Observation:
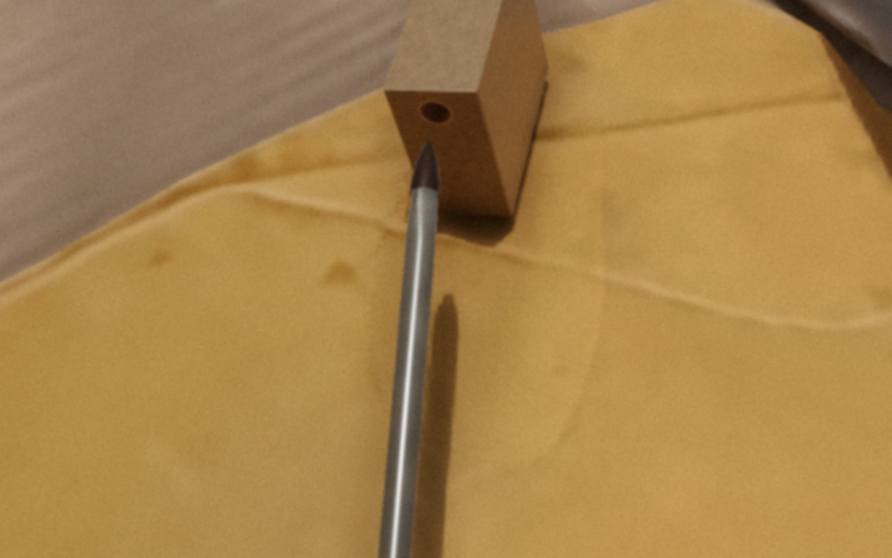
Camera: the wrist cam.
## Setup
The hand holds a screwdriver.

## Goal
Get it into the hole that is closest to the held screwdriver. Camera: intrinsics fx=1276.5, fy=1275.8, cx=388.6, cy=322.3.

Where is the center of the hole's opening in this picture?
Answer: [435, 112]
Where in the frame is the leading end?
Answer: [428, 143]
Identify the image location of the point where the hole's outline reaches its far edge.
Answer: [432, 121]
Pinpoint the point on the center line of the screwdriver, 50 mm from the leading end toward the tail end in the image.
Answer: [406, 418]
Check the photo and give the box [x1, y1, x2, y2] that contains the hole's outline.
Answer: [420, 102, 450, 122]
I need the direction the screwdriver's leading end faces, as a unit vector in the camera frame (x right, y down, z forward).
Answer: [0.08, -0.91, 0.40]
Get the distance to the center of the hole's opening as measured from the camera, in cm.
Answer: 23.4 cm
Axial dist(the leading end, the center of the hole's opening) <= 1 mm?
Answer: no
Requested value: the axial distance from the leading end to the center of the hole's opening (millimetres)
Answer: 12.2 mm
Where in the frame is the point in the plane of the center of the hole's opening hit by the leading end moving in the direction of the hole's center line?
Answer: [444, 89]
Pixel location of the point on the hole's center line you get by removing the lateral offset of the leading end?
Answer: [419, 165]
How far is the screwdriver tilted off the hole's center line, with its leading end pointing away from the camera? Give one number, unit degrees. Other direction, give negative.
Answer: -4
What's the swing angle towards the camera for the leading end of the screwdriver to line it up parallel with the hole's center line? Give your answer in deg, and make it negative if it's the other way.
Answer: -4
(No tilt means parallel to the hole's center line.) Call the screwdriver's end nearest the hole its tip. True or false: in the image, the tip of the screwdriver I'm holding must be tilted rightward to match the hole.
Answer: True
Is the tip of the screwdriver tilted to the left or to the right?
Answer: The tip is tilted to the left.
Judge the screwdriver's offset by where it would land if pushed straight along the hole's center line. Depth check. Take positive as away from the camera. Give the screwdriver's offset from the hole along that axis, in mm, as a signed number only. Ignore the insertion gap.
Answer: -7.0
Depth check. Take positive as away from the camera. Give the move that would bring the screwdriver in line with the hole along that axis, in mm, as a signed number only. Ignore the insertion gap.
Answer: +7.0
